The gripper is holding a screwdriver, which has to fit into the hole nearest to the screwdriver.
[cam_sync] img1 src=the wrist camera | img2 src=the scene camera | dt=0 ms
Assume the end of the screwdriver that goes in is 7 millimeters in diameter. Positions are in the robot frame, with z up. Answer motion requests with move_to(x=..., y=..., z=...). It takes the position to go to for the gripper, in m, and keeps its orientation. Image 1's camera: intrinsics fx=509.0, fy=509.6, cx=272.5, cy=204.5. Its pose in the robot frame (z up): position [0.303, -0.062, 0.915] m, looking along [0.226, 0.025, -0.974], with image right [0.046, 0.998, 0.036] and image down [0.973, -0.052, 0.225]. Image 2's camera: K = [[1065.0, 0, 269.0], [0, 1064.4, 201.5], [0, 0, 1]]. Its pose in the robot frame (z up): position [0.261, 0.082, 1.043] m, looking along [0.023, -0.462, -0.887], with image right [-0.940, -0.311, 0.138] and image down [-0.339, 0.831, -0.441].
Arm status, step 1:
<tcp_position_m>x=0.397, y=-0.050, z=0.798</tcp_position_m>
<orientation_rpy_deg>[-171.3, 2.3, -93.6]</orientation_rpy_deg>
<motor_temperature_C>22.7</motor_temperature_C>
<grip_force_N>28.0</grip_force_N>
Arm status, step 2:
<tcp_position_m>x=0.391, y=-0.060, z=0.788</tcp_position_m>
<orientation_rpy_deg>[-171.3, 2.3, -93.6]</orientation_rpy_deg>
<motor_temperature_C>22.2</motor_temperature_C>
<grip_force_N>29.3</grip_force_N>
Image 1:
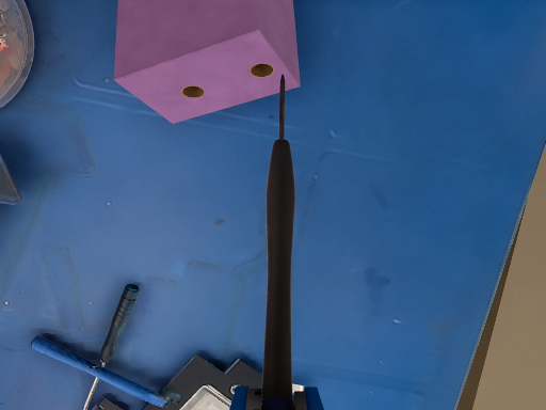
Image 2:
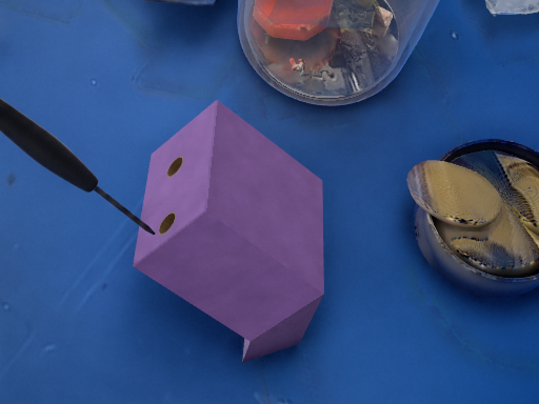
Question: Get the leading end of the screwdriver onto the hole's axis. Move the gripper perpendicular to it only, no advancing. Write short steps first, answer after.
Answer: Now at x=0.391, y=-0.060, z=0.788
Move by x=0.001, y=-0.007, z=-0.002
x: 0.391 + 0.001 = 0.392
y: -0.060 - 0.007 = -0.067
z: 0.788 - 0.002 = 0.786
So: move_to(x=0.392, y=-0.067, z=0.786)
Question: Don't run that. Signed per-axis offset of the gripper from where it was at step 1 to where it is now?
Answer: x=-0.006, y=-0.010, z=-0.010
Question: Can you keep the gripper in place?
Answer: move_to(x=0.391, y=-0.060, z=0.788)
